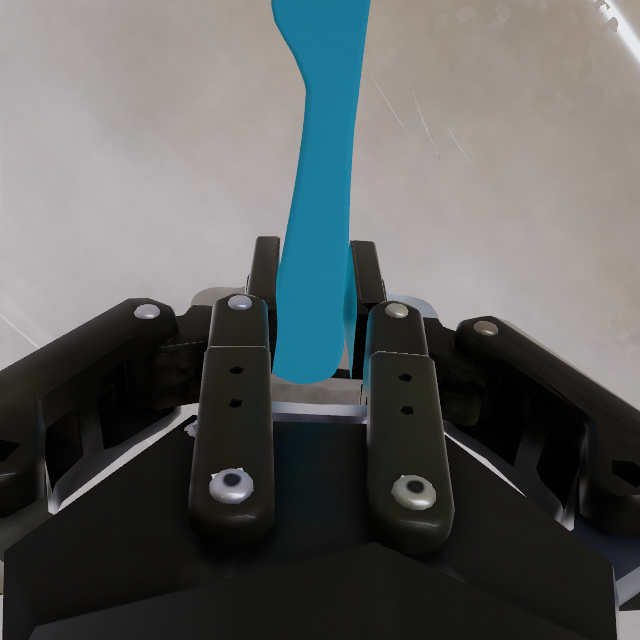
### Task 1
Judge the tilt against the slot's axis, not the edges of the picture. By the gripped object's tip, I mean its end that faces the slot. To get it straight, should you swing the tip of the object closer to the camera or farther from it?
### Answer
closer
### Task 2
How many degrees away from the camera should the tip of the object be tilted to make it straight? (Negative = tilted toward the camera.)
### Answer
-14°
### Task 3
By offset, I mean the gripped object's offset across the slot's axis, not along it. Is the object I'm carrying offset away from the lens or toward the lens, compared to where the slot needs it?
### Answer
It's offset toward the lens.
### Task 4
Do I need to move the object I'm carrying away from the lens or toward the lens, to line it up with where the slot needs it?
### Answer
I need to move it away from the lens.
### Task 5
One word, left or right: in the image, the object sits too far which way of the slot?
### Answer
left
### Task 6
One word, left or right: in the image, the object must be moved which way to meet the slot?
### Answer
right
